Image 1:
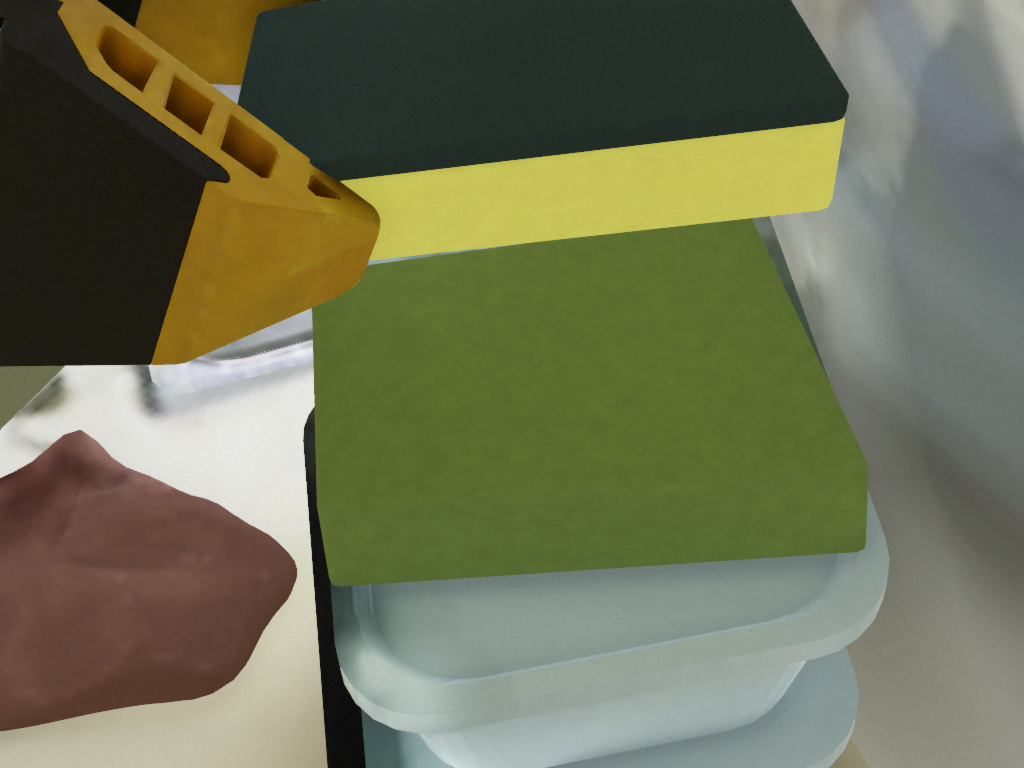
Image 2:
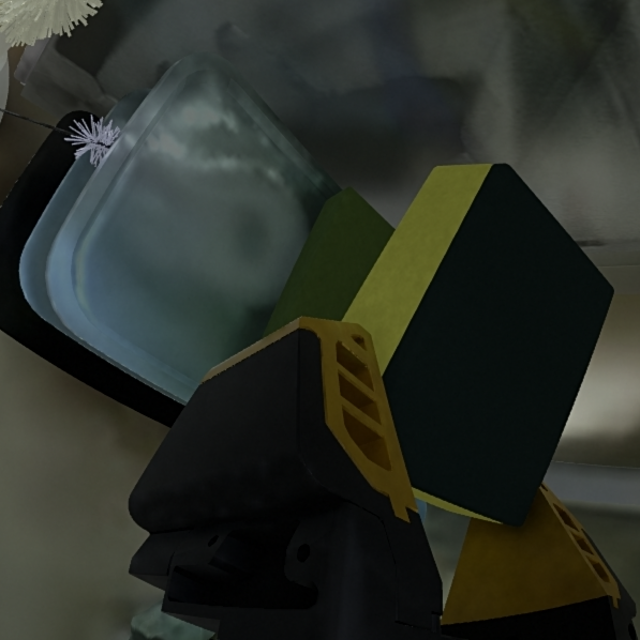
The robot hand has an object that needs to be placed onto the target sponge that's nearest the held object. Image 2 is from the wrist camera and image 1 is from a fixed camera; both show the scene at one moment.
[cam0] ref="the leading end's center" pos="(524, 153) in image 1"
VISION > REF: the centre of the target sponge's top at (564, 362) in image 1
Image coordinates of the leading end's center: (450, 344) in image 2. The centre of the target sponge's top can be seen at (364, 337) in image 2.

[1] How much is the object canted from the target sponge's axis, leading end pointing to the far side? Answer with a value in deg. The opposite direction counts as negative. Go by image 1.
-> -12.3
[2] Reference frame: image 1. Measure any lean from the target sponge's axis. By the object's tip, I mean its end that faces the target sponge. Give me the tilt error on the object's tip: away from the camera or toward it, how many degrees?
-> Toward the camera, 12.3°
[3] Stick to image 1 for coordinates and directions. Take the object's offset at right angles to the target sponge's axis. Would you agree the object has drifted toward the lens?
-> No
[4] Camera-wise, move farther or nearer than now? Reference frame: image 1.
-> Nearer
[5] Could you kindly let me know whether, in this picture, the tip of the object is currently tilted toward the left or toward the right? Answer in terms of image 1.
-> The tip is tilted toward the right.
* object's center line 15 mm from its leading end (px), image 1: (510, 81)
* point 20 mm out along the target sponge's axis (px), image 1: (561, 293)
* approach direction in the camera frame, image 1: [0.05, 0.68, 0.74]
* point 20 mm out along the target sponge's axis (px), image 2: (403, 340)
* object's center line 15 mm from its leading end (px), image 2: (484, 346)
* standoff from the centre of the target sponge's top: 4.86 cm
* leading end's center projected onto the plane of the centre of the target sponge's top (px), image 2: (345, 336)
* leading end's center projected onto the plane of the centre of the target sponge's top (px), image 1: (535, 332)
